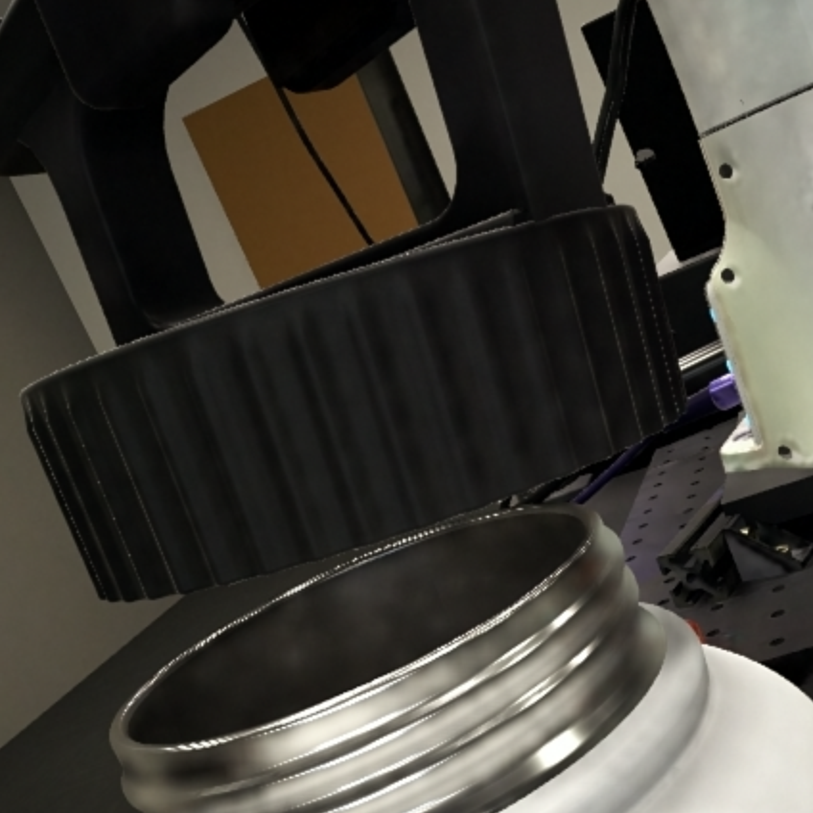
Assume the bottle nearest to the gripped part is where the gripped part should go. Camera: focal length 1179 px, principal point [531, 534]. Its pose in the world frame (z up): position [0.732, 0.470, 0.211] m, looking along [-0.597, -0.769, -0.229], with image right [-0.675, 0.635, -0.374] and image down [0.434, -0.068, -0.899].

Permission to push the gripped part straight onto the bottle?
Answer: No. Tilt the gripped part's upper end 5 degrees left and 2 degrees to the near side, pivoting on its lower end. Shift the gripped part 9.7 mm left and 5.3 mm to the near side. Then push it straight on.
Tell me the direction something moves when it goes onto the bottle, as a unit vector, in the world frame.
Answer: [0.00, 0.00, -1.00]
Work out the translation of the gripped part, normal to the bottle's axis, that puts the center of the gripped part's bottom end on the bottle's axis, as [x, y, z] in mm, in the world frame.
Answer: [11.0, -0.4, 0.0]
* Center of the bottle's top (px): [355, 609]
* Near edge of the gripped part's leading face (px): [431, 527]
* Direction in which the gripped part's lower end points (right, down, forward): [0.29, 0.94, 0.18]
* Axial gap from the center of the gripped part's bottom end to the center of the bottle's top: 9.2 mm
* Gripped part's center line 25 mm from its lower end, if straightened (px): [306, 283]
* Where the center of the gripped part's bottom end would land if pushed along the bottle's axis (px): [430, 564]
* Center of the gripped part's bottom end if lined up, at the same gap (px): [321, 534]
